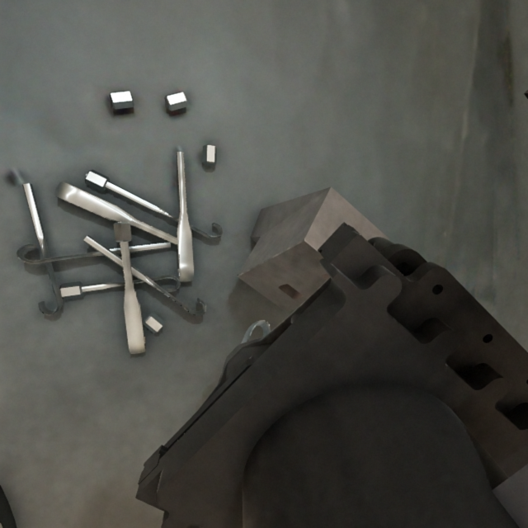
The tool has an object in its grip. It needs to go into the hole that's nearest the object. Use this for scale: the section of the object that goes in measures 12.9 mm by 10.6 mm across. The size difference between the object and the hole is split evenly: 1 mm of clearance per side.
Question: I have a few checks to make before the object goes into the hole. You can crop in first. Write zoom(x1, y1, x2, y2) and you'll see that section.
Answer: zoom(210, 260, 310, 360)
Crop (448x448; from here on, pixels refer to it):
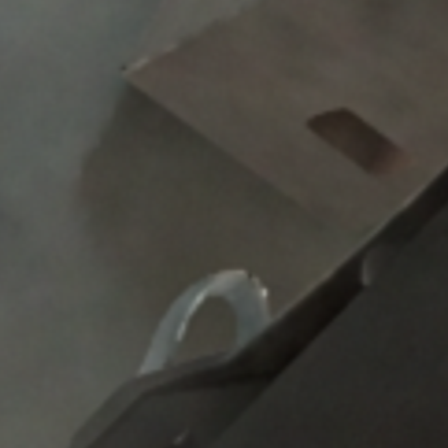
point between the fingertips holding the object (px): [127, 422]
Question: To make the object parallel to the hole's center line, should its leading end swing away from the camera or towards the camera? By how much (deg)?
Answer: towards, 3°
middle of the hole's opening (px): [360, 143]
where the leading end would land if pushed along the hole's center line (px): [317, 131]
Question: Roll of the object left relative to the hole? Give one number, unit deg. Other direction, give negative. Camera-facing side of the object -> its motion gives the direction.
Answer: 9
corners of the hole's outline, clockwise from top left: [298, 121], [343, 105], [423, 165], [375, 178]
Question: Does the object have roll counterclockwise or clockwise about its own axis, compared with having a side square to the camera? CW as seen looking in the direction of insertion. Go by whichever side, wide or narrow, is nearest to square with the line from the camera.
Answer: clockwise
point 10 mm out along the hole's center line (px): [332, 200]
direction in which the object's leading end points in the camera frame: [0.43, -0.75, 0.50]
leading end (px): [241, 281]
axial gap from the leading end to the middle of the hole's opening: 25.5 mm
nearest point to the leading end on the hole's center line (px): [285, 295]
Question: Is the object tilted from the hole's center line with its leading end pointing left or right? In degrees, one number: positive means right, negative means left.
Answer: 0
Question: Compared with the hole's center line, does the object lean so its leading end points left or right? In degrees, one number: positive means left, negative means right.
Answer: 0
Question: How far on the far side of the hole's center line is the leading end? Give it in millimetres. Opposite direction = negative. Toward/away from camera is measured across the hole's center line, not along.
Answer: 3.2
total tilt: 3°
